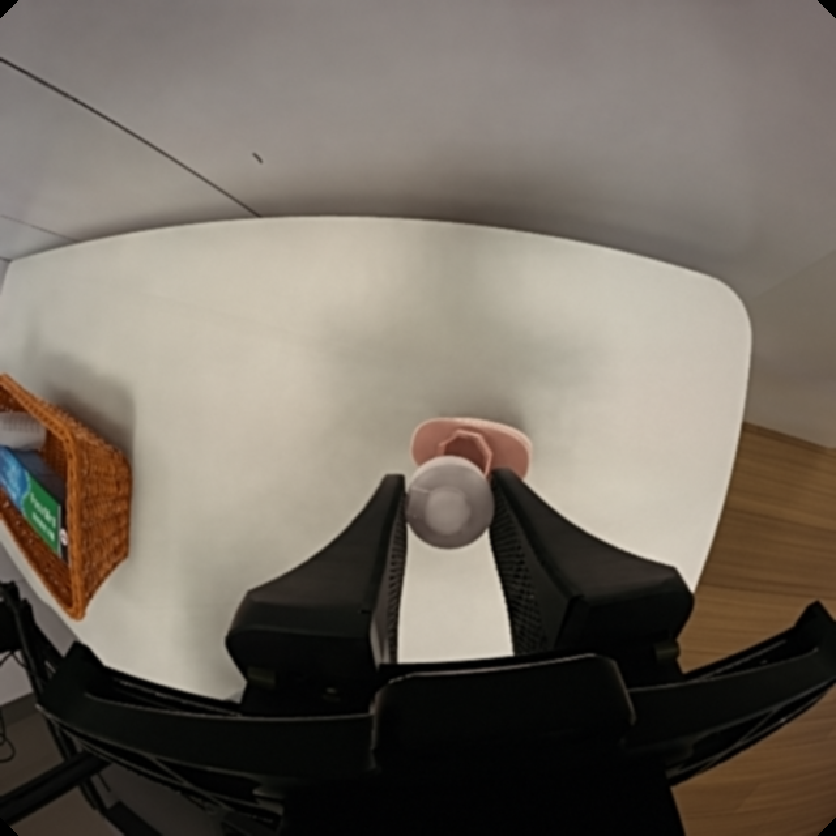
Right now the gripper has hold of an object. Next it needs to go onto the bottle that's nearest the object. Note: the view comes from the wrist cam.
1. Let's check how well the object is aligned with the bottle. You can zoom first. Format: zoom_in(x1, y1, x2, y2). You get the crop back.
zoom_in(360, 390, 540, 570)
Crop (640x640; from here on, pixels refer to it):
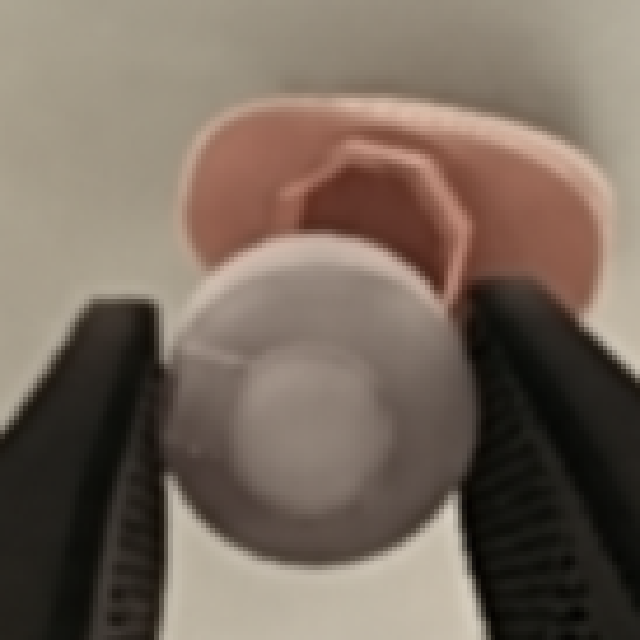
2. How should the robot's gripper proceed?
Tilt the object's tail end 13° left and 5° toward the top of the picture, pivoting on its leading end. Shift the object 1.8 mm right and 9.9 mm toward the top of the picture. Then slide it straight on.
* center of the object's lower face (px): (313, 373)
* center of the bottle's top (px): (353, 250)
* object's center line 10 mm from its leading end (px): (317, 407)
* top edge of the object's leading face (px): (314, 231)
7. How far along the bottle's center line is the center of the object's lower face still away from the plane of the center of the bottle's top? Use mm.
Hard to tell from nearly end-on: probably 0 to 14 mm. A side view would help.
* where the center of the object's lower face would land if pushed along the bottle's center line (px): (333, 354)
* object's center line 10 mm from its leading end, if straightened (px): (290, 396)
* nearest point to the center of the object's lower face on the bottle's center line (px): (334, 262)
